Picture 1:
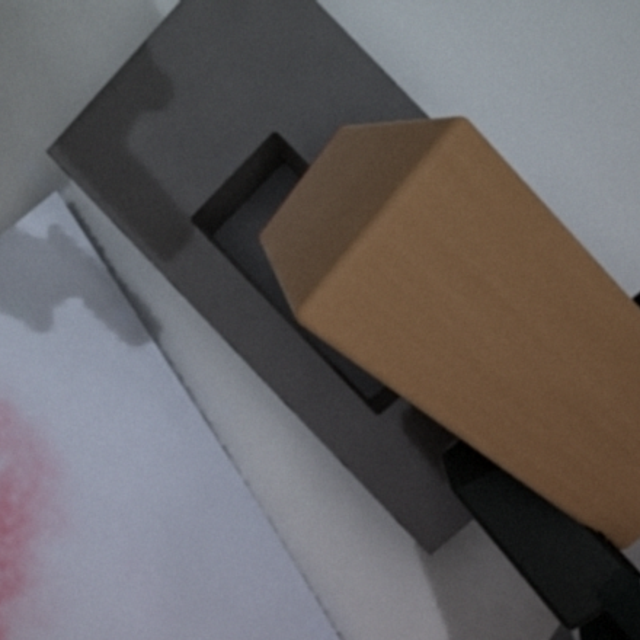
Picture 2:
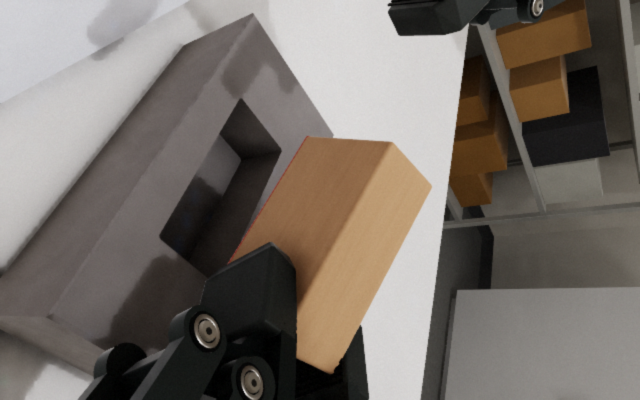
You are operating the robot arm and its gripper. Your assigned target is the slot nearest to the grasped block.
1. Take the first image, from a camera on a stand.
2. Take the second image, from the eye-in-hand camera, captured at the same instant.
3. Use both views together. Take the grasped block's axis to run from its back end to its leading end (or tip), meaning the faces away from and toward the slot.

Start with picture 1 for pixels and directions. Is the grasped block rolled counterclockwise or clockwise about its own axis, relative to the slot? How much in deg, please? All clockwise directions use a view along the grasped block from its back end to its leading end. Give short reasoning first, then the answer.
Across its leading end, its midline runs from (379, 332) to (463, 237)
Matched to the slot, that would run from (374, 327) to (468, 243)
So it's rolled about 8° counterclockwise
=> counterclockwise, 8°
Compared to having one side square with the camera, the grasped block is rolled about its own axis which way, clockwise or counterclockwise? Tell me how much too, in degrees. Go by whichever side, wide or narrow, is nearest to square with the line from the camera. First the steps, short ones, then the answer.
Across its leading end, its midline runs from (379, 332) to (463, 237)
Square to the camera, that would run from (382, 334) to (460, 235)
So it's rolled about 4° clockwise
=> clockwise, 4°
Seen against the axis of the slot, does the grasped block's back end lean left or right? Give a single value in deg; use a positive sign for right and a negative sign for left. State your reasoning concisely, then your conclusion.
Leading end at (420, 286)
20 mm back along its center line: (500, 344)
If it were straight, that would be at (461, 273)
The difference has a component of 46.9 px right
At about 10.53 px/mm, that's 46.9 / 10.53 = 4.5 mm
Its back end leans asin(4.5 / 20) = 13° that way, so its leading end points left
=> 13
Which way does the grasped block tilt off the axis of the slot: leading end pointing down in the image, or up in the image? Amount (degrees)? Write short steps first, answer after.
Leading end at (420, 286)
20 mm back along its center line: (500, 344)
If it were straight, that would be at (461, 273)
The difference has a component of 71.0 px down in the image
At about 10.2 px/mm, that's 71.0 / 10.2 = 7.0 mm
Its back end leans asin(7.0 / 20) = 20° that way, so its leading end points up in the image
=> up, 20°
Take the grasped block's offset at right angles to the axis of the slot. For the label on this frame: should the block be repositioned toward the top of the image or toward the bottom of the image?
Top
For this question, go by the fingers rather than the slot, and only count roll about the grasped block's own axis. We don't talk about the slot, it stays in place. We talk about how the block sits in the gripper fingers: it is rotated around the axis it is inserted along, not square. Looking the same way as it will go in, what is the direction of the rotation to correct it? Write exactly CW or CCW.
CW
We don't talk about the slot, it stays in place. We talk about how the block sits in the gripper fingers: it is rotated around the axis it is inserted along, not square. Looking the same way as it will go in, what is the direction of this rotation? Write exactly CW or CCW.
CCW
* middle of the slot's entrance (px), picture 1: (327, 274)
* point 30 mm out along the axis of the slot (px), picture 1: (327, 251)
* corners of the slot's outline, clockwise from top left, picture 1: (275, 129), (471, 332), (377, 417), (188, 219)
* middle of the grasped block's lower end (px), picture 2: (282, 228)
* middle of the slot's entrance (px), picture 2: (230, 186)
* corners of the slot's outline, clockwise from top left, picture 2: (240, 96), (282, 150), (219, 287), (157, 237)
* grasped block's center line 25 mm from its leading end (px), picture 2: (348, 252)
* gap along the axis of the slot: 18.0 mm
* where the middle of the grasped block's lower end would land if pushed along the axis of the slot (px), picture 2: (230, 234)
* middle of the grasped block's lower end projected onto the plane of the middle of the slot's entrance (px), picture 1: (399, 293)
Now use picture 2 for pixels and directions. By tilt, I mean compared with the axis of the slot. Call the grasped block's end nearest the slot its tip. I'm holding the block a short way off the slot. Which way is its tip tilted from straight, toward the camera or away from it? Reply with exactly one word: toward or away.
away
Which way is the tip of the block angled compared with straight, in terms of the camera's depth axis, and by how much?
Away from the camera, 21°
